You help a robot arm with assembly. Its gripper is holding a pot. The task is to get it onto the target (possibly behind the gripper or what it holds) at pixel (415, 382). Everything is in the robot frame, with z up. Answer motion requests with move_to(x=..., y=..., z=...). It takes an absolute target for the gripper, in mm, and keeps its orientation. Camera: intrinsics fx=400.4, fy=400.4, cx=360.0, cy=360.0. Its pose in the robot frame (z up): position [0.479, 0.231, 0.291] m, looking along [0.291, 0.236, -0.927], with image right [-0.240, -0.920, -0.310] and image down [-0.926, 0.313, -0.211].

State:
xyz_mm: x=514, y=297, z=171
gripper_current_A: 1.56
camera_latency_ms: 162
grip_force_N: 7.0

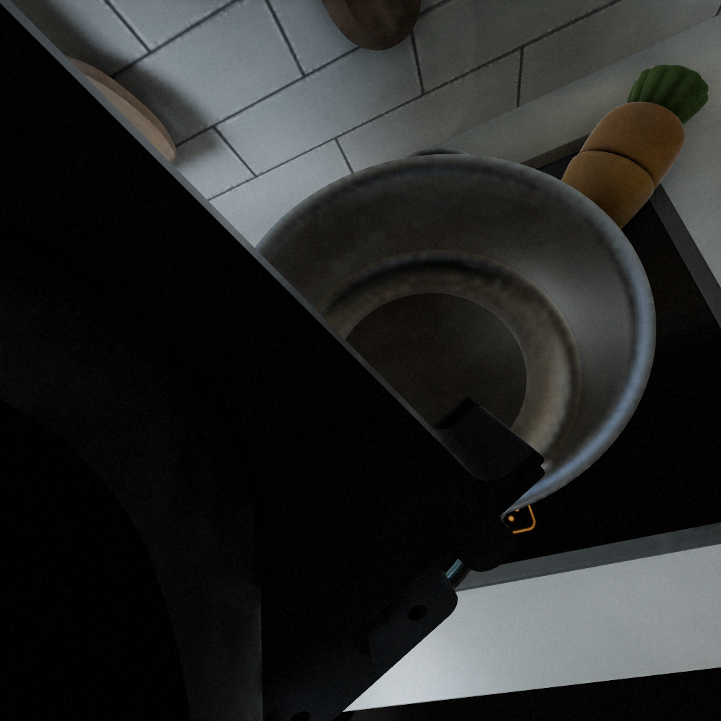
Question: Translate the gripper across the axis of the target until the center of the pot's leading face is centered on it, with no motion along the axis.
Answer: move_to(x=520, y=308, z=171)
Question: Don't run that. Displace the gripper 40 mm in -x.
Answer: move_to(x=474, y=297, z=171)
